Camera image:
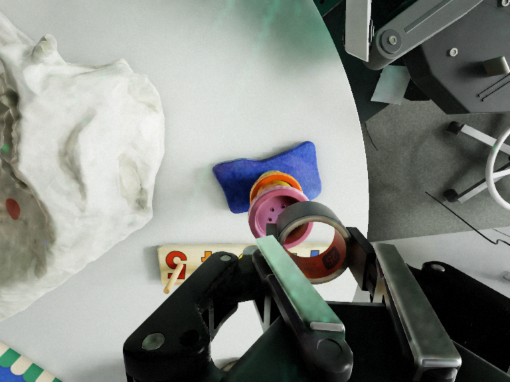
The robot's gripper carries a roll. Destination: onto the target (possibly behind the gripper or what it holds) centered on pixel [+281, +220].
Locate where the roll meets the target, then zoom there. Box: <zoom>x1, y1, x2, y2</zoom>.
<zoom>150, 120, 350, 320</zoom>
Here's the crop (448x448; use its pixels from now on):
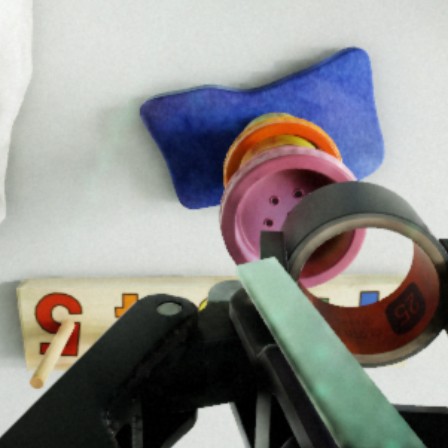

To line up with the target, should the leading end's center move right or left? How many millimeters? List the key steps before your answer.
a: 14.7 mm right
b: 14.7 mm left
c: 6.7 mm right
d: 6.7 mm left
Leading end at (351, 251), target at (294, 225)
Gap along the axis ≈ 17.4 mm
Pushed straight on, it lands at (341, 229)
Its miss has a component of 43.9 px right
Scale that way ≈ 2.98 px/mm
Offset = 43.9 / 2.98 = 14.7 mm
=> b

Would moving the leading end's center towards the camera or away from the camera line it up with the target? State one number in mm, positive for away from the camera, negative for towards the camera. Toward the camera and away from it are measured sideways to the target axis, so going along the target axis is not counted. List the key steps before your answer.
Leading end at (351, 251), target at (294, 225)
Gap along the axis ≈ 17.4 mm
Pushed straight on, it lands at (341, 229)
Its miss has a component of 18.3 px away from the camera
Scale that way ≈ 2.74 px/mm
Offset = 18.3 / 2.74 = 6.7 mm
=> -6.7

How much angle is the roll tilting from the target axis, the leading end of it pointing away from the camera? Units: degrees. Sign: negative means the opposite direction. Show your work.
If it were straight, the roll would be seen about 27° from end-on
It's seen about 26° from end-on
Its tail end leans 27 - 26 = 1° towards the camera, so its leading end points away from the camera
=> 1

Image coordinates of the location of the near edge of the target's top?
(270, 158)

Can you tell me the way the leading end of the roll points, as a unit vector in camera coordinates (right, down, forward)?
[0.03, -0.26, 0.96]

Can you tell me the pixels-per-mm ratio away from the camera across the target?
2.8

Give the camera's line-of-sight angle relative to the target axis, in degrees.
23

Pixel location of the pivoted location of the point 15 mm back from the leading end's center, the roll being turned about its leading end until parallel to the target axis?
(361, 274)
